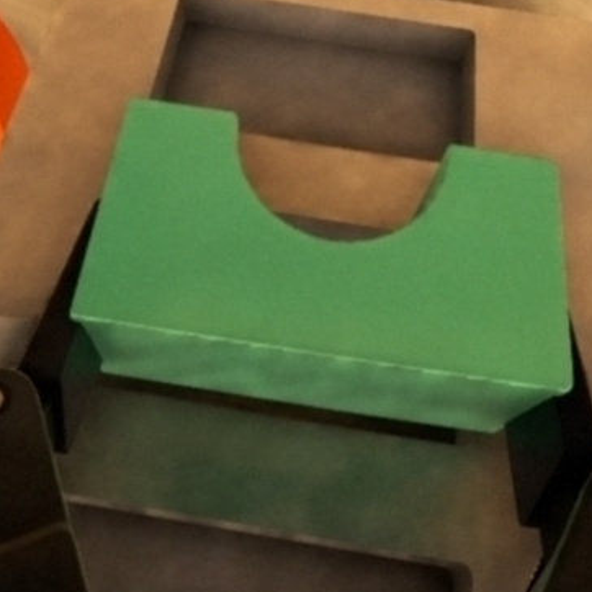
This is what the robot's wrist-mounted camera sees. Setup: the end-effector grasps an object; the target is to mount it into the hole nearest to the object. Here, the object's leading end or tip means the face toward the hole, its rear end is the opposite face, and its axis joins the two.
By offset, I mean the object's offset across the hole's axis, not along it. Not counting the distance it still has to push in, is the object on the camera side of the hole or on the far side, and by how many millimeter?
On the far side, 1.6 mm.
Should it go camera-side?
Yes.
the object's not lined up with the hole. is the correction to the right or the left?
to the left
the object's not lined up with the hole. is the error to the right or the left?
to the right
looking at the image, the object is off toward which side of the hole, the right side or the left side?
the right side
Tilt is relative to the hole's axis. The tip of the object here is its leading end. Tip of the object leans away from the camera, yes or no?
Yes
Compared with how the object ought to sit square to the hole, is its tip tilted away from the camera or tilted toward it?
Away from the camera
